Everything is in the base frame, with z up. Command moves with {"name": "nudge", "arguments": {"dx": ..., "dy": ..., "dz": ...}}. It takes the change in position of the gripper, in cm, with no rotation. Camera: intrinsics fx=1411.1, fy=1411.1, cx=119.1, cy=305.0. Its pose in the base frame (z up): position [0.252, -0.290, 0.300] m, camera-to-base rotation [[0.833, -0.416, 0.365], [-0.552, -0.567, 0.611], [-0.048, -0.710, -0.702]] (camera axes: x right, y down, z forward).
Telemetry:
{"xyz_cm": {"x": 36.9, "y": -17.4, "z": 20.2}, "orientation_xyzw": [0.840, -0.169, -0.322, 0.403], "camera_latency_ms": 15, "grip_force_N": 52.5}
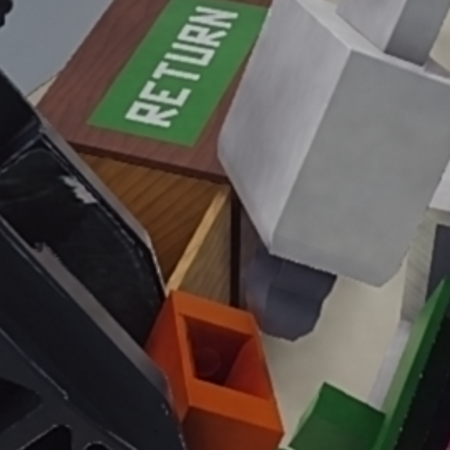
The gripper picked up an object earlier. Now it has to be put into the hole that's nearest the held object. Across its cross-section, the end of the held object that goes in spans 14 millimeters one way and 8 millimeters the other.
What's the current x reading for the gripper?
36.9 cm

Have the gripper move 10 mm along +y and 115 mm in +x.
{"name": "nudge", "arguments": {"dx": 11.5, "dy": 1.0, "dz": 0.0}}

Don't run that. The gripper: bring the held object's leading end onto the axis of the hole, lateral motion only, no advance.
{"name": "nudge", "arguments": {"dx": -0.3, "dy": 0.2, "dz": 0.2}}
